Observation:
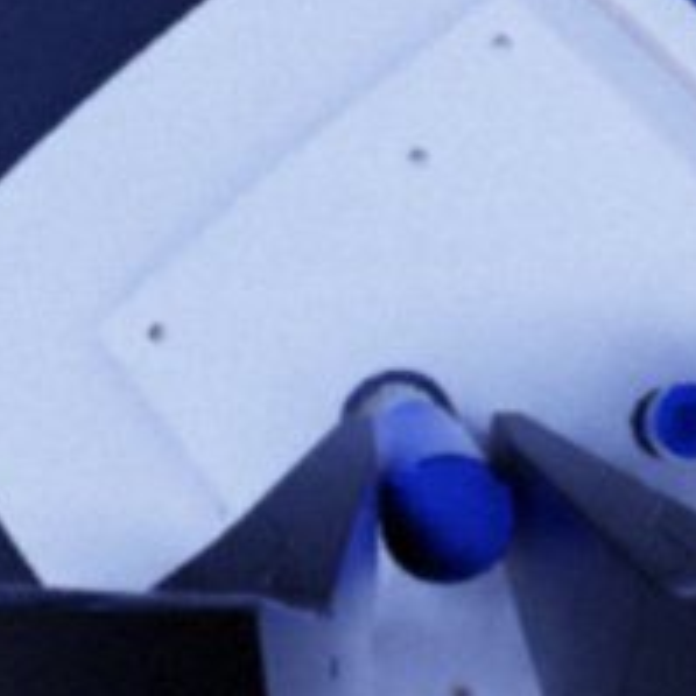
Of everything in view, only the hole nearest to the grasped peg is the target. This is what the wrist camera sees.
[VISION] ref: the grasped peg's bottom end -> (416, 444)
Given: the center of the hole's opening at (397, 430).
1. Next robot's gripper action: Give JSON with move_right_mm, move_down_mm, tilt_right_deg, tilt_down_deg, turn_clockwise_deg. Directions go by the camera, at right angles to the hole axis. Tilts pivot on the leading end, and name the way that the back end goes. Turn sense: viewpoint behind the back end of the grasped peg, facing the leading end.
{"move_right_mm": -3.6, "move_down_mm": -2.6, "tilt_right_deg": -7, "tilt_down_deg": -10, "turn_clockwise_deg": 0}
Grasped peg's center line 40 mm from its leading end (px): (439, 500)
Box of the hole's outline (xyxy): [350, 383, 444, 476]
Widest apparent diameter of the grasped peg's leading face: 91 px
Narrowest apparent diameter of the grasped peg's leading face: 88 px
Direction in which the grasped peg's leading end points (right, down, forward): [-0.06, -0.02, 1.00]
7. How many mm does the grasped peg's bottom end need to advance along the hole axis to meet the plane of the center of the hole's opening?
Hard to tell when looking along the axis: roughly 0 to 14 mm. A side view would settle it.
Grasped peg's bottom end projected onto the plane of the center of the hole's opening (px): (417, 444)
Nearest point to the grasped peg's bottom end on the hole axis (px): (395, 430)
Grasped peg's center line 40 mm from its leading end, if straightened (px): (399, 444)
